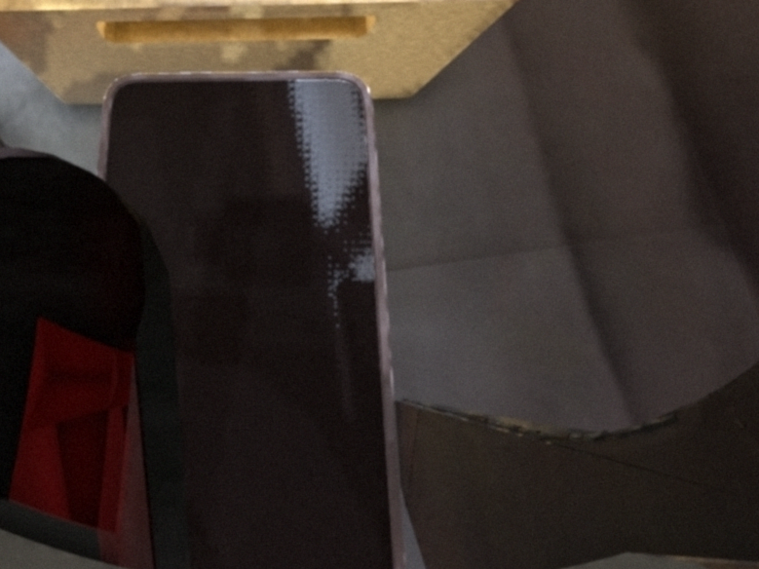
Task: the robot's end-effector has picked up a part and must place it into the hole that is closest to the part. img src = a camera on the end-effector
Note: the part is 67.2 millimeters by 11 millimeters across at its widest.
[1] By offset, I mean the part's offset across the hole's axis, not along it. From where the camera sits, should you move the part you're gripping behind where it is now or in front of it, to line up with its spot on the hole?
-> In front
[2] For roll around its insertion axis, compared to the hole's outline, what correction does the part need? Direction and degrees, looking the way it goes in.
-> Clockwise 2.7°
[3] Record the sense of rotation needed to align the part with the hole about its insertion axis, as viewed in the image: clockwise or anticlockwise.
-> clockwise
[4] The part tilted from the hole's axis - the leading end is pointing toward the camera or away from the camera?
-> Away
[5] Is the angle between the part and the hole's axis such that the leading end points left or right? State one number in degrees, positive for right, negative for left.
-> 1.4
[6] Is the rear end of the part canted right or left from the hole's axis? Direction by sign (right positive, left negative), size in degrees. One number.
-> -1.4
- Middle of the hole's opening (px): (234, 30)
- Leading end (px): (235, 77)
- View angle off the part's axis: 67.6°
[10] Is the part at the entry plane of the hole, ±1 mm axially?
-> No
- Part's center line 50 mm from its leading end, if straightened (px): (238, 277)
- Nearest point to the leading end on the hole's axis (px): (234, 75)
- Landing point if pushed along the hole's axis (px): (234, 33)
